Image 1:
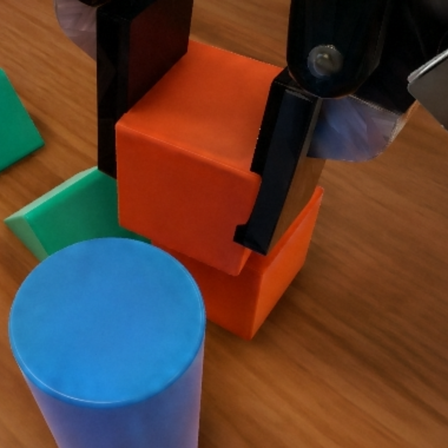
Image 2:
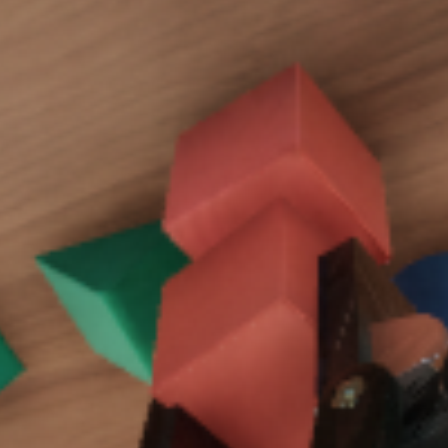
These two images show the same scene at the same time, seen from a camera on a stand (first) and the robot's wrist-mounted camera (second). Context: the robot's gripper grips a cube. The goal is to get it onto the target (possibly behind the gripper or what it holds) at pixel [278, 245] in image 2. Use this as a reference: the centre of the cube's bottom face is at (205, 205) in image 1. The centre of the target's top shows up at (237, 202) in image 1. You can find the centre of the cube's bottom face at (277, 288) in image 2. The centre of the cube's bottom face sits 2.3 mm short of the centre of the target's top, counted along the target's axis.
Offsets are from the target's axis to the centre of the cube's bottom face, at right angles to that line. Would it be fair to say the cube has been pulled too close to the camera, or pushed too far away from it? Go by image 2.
pushed
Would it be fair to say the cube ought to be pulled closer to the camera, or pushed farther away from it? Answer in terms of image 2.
pulled
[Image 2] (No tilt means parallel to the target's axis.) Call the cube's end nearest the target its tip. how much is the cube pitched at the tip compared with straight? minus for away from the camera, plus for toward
-3°
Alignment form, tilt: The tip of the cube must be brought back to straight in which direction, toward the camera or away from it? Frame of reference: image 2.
The tip must be brought back 3° toward the camera.
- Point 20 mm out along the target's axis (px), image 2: (277, 322)
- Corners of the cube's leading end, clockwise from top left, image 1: (178, 143), (290, 185), (236, 279), (117, 226)
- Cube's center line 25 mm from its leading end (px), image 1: (217, 120)
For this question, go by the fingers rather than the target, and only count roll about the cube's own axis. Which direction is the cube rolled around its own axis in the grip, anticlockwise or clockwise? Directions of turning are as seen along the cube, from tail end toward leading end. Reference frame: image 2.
Anticlockwise
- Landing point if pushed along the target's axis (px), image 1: (204, 212)
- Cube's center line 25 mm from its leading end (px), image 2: (281, 382)
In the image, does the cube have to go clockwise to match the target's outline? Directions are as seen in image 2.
Yes.
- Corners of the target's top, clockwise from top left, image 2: (158, 228), (297, 146), (395, 261), (260, 332)
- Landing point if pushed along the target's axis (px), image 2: (277, 280)
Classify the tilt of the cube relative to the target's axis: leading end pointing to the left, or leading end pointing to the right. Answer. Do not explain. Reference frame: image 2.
Left
